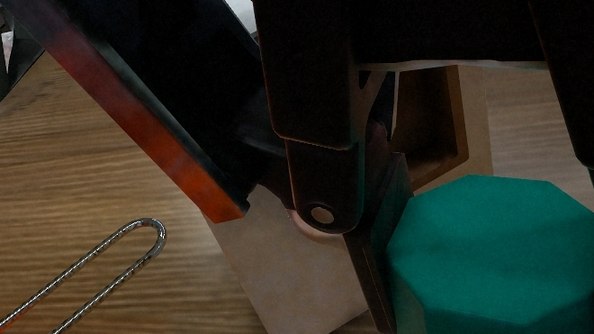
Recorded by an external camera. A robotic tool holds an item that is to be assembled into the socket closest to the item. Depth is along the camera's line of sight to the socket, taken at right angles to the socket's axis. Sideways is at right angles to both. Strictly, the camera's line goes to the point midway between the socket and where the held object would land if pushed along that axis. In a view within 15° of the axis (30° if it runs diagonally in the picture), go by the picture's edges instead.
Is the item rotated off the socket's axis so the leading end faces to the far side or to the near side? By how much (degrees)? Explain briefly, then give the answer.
Leading end at (444, 255)
20 mm back along its center line: (500, 315)
If it were straight, that would be at (507, 318)
The difference has a component of 5.9 px to the near side
At about 2.43 px/mm, that's 5.9 / 2.43 = 2.4 mm
Its tail end leans asin(2.4 / 20) = 7° that way, so its leading end points to the far side
Answer: 7° to the far side
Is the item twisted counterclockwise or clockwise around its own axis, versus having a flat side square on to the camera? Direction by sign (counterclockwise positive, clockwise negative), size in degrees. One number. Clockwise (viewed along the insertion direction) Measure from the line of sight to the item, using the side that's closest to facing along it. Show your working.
Across its leading end, its midline runs from (408, 270) to (480, 240)
Square to the camera, that would run from (414, 281) to (475, 228)
So it's rolled about 25° clockwise
Answer: -25
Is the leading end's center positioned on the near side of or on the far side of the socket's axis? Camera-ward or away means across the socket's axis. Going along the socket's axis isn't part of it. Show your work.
Leading end at (444, 255), socket at (386, 130)
Gap along the axis ≈ 32.2 mm
Pushed straight in, it lands at (370, 180)
Its miss has a component of 22.4 px to the far side
Scale that way ≈ 2.61 px/mm
Offset = 22.4 / 2.61 = 8.6 mm
Answer: far side
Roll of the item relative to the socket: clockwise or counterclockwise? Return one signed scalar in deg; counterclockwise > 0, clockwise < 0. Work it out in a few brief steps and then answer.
Across its leading end, its midline runs from (408, 270) to (480, 240)
Matched to the socket, that would run from (409, 273) to (479, 237)
So it's rolled about 6° clockwise
Answer: -6
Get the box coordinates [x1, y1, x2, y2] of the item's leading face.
[397, 169, 484, 329]
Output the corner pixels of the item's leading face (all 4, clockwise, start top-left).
(397, 201), (475, 169), (484, 300), (417, 329)
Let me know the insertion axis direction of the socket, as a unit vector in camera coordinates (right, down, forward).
[-0.39, -0.48, 0.79]
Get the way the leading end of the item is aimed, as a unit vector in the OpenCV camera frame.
[-0.29, -0.43, 0.85]
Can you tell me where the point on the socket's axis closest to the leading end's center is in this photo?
(468, 199)
